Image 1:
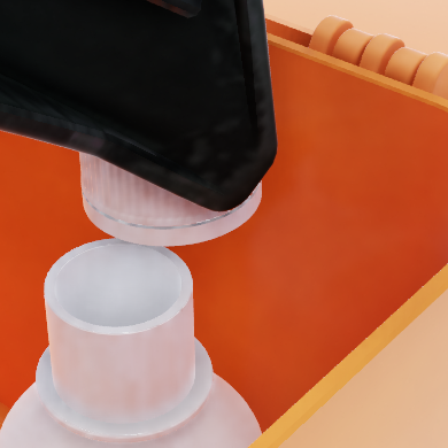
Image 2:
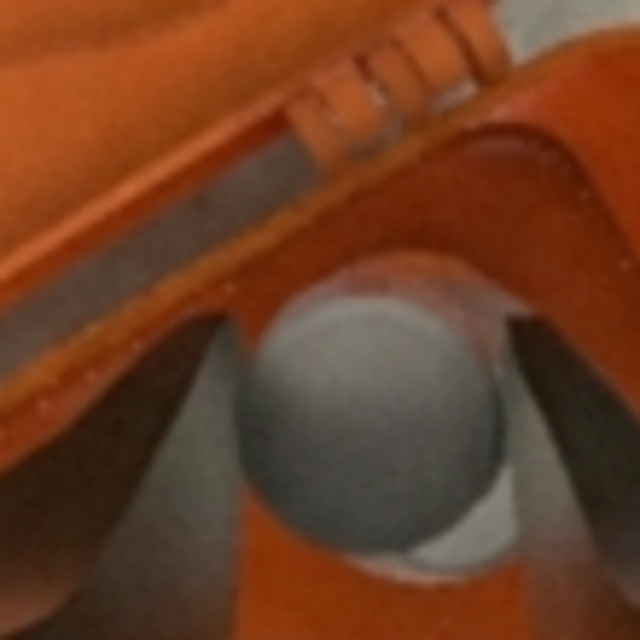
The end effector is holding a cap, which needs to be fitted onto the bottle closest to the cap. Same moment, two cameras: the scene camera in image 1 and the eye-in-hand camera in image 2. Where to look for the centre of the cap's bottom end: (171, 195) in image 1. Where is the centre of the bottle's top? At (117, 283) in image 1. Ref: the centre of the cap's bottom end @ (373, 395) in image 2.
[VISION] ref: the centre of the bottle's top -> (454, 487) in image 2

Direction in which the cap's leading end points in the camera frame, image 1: [0.12, 0.86, 0.50]
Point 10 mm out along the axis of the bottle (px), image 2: (462, 507)
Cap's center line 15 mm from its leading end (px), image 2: (368, 420)
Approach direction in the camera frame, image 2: [-0.02, -0.05, 1.00]
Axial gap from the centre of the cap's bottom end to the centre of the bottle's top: 7 mm
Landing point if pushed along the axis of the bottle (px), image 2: (371, 386)
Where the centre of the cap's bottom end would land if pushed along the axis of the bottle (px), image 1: (173, 229)
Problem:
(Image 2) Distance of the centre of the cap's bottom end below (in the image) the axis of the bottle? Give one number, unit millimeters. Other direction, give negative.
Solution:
-12
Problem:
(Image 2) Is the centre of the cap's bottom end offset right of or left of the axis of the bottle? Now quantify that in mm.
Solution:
10 mm left
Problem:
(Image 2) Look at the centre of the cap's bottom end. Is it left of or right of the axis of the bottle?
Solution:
Left
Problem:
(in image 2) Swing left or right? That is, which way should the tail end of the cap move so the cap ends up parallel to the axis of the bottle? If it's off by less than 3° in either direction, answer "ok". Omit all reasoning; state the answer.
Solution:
Right
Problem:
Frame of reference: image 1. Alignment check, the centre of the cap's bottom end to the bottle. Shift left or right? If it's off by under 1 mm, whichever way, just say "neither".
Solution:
Left
